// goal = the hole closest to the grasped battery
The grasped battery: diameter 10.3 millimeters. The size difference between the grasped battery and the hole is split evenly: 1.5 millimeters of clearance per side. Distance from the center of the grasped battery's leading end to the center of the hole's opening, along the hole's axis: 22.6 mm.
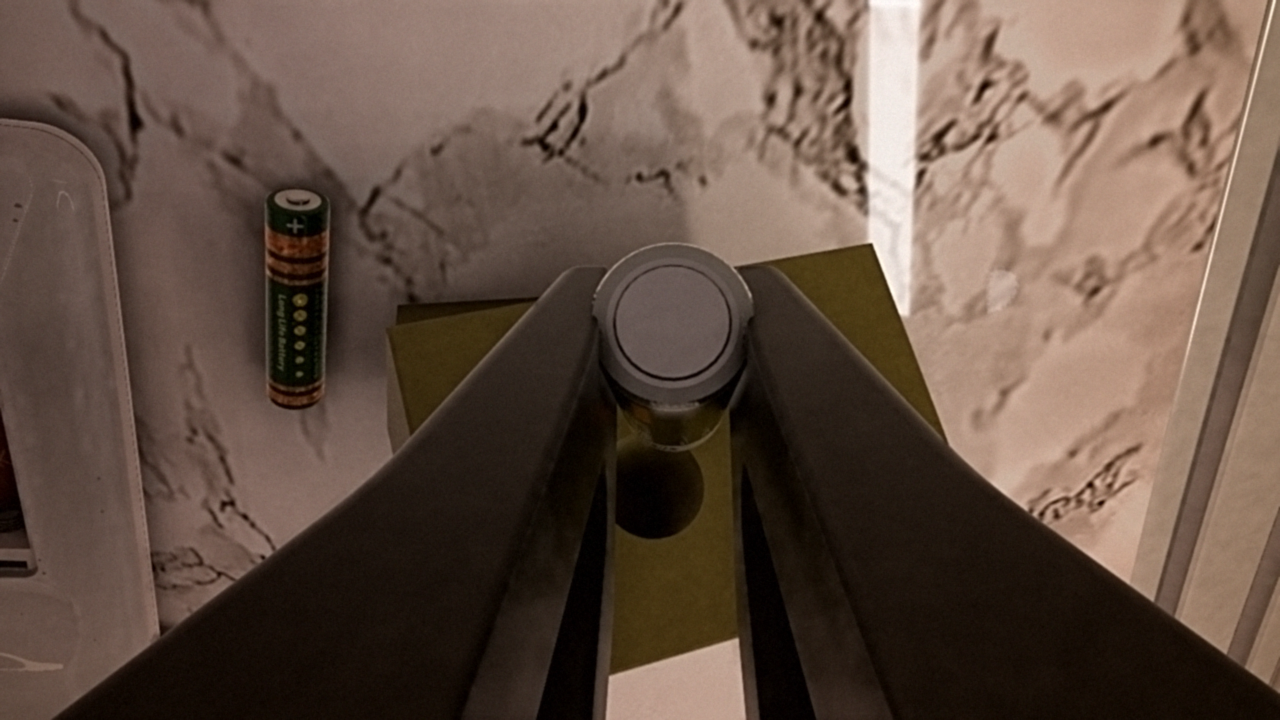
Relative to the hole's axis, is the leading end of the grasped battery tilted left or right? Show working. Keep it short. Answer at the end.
Leading end at (673, 401)
30 mm back along its center line: (672, 354)
If it were straight, that would be at (775, 277)
The difference has a component of 99.1 px left
At about 13.12 px/mm, that's 99.1 / 13.12 = 7.6 mm
Its rear end leans asin(7.6 / 30) = 15° that way, so its leading end points right
Answer: right
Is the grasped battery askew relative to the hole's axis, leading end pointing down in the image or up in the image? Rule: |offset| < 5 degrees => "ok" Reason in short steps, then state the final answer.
Leading end at (673, 401)
30 mm back along its center line: (672, 354)
If it were straight, that would be at (775, 277)
The difference has a component of 77.1 px down in the image
At about 12.56 px/mm, that's 77.1 / 12.56 = 6.1 mm
Its rear end leans asin(6.1 / 30) = 12° that way, so its leading end points up in the image
Answer: up
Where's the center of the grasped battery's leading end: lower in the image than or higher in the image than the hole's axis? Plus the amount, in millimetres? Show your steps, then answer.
Leading end at (673, 401), hole at (651, 484)
Gap along the axis ≈ 22.6 mm
Pushed straight in, it lands at (626, 459)
Its miss has a component of 24.1 px up in the image
Scale that way ≈ 8.03 px/mm
Offset = 24.1 / 8.03 = 3.0 mm
Answer: 3.0 mm higher
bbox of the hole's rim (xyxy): [598, 431, 703, 538]
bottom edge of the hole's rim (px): (651, 539)
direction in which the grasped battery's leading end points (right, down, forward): [0.03, 0.16, 0.99]
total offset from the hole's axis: 4.3 mm
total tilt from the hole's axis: 19 degrees
